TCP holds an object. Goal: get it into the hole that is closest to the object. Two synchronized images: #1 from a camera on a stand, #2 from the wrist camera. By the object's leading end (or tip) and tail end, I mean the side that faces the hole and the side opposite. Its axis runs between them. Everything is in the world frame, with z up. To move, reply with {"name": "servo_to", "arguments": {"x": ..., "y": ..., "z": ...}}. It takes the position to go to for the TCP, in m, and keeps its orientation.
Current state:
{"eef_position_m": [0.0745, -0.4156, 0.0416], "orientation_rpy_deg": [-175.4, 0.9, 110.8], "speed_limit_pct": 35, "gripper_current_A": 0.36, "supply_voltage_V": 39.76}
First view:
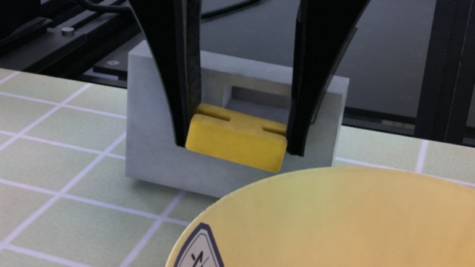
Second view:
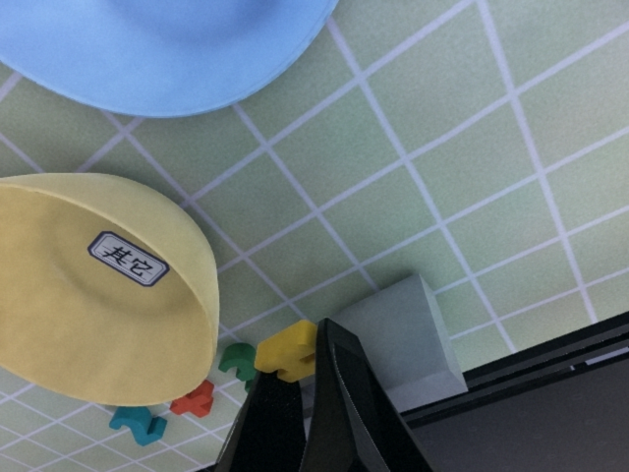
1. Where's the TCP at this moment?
[0.0745, -0.4156, 0.0416]
